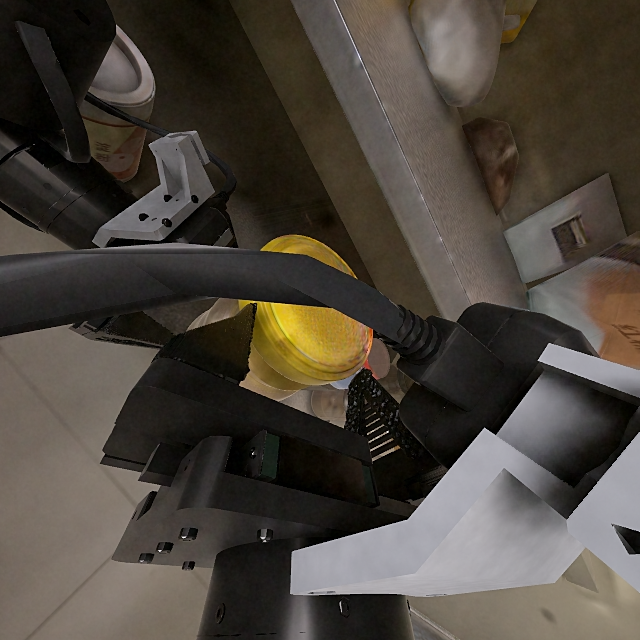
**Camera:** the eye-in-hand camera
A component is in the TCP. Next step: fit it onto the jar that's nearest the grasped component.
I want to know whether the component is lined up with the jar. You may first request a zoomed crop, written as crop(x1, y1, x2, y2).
crop(170, 220, 380, 430)
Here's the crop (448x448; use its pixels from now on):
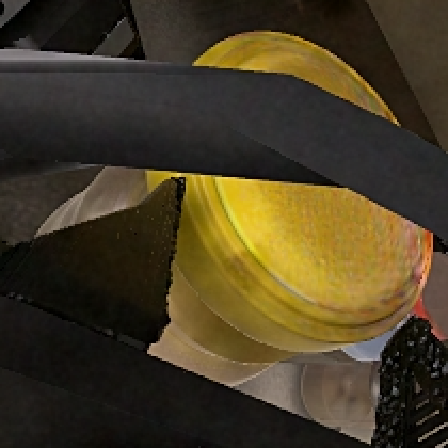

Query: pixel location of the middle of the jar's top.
[264, 233]

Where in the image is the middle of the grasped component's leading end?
[297, 194]

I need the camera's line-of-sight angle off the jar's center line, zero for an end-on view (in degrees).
38°

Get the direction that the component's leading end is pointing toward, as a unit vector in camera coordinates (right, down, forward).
[-0.63, 0.32, 0.70]

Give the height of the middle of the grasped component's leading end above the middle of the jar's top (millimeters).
35.0 mm

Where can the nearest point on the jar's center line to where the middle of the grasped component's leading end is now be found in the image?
[316, 214]

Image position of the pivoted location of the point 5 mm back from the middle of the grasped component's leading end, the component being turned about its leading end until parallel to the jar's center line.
[306, 190]

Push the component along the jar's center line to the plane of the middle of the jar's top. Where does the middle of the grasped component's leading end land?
[246, 215]

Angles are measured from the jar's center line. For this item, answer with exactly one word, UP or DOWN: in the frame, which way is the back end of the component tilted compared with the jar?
UP

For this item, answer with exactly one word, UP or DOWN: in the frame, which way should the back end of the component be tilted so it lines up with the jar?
DOWN

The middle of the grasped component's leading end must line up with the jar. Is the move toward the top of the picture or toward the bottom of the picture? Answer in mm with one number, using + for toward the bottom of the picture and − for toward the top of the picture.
9.9

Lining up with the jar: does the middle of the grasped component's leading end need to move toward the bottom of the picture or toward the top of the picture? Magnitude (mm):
Down, 9.9 mm

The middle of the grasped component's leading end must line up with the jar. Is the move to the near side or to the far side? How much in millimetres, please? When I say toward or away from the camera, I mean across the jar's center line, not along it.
Far side, 5.4 mm

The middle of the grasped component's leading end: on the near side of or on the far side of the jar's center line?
Near side
